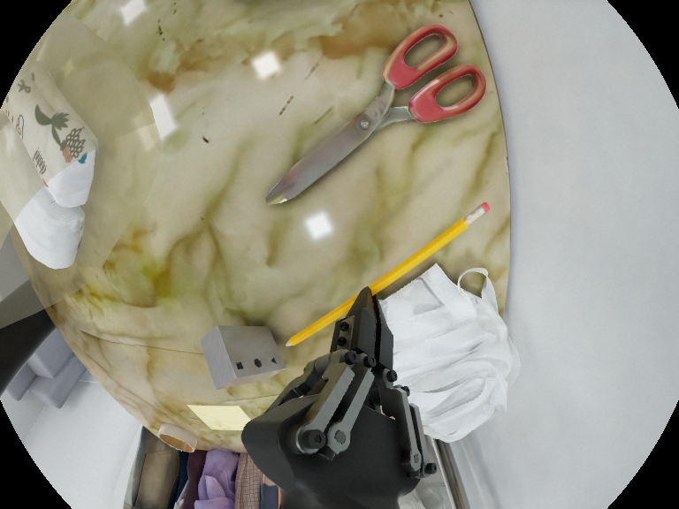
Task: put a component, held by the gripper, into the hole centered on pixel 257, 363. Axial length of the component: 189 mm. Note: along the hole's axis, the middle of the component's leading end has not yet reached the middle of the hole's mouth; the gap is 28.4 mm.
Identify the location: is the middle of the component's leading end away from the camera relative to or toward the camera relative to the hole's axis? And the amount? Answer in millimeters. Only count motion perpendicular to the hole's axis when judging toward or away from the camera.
away, 9.9 mm

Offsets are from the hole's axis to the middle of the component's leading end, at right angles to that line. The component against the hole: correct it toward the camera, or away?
toward the camera

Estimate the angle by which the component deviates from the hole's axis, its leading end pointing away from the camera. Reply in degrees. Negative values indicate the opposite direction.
+8

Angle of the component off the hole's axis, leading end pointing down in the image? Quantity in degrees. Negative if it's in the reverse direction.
-1

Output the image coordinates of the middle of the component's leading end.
(284, 346)

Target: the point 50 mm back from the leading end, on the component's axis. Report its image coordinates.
(326, 320)

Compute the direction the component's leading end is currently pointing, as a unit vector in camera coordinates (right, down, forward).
[-0.74, 0.58, 0.35]

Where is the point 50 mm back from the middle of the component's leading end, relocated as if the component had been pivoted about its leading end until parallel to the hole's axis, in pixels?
(329, 317)

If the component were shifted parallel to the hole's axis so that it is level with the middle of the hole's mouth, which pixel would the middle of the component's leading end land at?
(263, 359)

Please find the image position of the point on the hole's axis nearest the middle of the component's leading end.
(279, 349)
